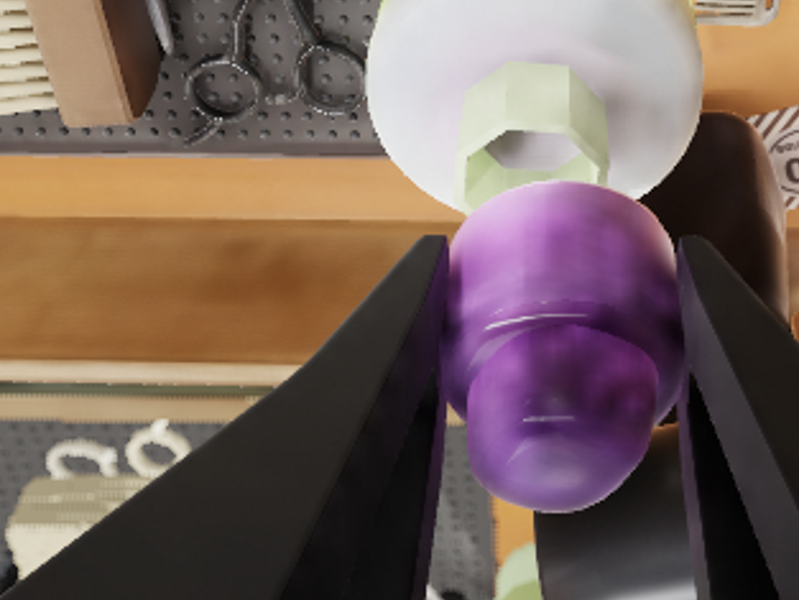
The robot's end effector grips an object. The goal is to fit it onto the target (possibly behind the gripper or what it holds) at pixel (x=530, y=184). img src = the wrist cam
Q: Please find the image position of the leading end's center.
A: (561, 260)
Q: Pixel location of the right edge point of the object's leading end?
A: (673, 262)
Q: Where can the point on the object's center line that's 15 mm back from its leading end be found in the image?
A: (562, 361)
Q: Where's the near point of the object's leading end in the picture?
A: (565, 175)
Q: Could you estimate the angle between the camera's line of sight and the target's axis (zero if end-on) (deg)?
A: 39
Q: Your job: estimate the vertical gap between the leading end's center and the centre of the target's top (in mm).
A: 16.7
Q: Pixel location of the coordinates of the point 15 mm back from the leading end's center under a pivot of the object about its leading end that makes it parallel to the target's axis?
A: (560, 356)
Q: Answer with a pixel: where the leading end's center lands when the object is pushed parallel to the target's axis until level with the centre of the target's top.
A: (562, 174)
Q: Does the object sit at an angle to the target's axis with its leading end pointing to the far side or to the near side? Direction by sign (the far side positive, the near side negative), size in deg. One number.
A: -3
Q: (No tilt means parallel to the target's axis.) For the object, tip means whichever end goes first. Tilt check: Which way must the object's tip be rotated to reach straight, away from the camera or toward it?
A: The tip must be rotated 3° away from the camera.
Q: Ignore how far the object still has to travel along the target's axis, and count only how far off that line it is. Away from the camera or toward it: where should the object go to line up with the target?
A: Away from it
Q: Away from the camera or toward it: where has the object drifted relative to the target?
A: Toward it
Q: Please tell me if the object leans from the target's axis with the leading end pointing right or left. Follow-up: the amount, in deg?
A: 1° left
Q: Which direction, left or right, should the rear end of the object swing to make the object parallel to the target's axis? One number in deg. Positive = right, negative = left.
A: -1
